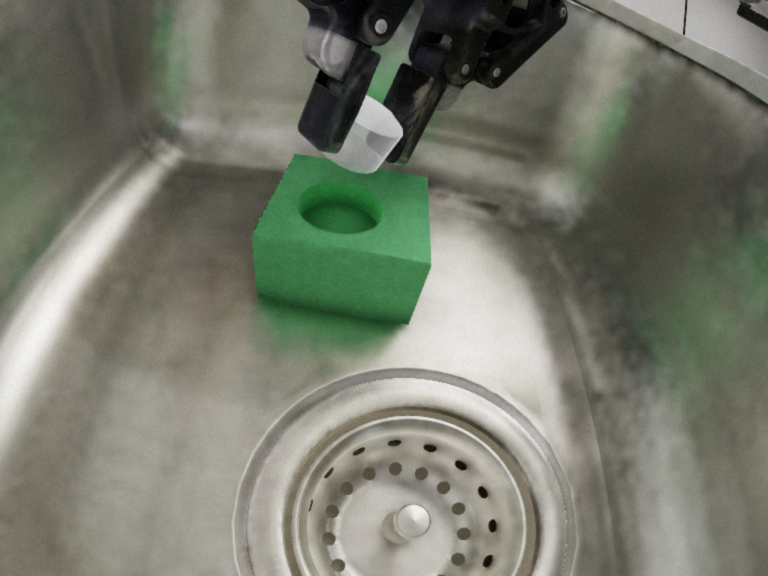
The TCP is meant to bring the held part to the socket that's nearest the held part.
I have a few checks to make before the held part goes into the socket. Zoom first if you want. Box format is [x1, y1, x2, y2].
[210, 40, 450, 280]
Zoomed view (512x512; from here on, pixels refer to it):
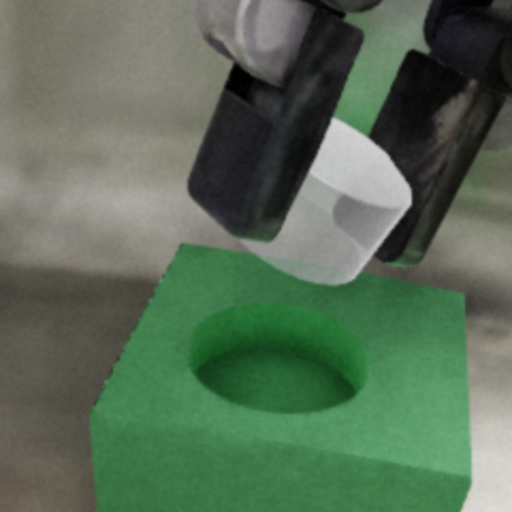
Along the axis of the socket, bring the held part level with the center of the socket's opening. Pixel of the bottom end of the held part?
(278, 313)
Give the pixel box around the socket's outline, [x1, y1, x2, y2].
[185, 303, 371, 413]
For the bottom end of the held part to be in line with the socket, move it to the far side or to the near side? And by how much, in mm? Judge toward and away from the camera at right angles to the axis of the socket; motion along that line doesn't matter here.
13 mm to the near side
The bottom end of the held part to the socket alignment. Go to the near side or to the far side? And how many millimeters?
13 mm to the near side
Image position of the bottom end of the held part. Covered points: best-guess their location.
(290, 228)
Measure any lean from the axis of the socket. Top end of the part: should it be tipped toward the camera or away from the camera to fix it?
away
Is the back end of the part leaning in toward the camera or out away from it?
toward
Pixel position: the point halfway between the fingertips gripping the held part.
(306, 236)
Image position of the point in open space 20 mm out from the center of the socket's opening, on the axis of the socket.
(292, 257)
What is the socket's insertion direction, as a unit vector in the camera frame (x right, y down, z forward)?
[-0.18, 0.66, 0.73]
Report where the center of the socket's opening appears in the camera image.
(279, 353)
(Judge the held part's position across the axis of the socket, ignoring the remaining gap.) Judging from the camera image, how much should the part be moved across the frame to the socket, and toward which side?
1 mm toward the right
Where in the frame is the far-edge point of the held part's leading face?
(297, 192)
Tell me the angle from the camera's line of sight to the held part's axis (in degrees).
62.5
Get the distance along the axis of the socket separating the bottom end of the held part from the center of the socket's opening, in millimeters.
19
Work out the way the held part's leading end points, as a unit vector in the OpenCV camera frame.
[-0.54, 0.53, 0.65]
